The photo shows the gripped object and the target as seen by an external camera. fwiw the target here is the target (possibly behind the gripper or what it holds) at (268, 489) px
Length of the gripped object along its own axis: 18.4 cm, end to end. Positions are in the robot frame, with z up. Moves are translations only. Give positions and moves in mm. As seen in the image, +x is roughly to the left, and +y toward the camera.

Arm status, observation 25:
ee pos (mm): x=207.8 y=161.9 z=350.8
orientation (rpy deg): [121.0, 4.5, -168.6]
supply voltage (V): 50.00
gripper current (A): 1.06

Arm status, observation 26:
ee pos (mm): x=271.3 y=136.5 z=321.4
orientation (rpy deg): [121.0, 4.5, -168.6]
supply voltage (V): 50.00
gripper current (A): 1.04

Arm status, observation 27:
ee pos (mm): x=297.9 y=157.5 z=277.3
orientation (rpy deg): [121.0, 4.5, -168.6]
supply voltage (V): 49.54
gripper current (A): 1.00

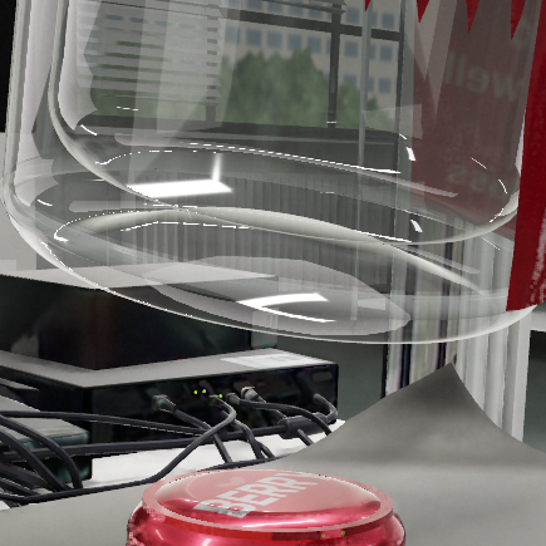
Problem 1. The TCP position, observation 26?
x=271.3 y=136.5 z=321.4
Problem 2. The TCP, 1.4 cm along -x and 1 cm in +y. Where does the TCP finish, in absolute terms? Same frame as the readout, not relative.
x=283.9 y=167.5 z=277.3
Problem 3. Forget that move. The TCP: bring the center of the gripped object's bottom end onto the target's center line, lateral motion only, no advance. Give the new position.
x=297.8 y=162.5 z=277.3
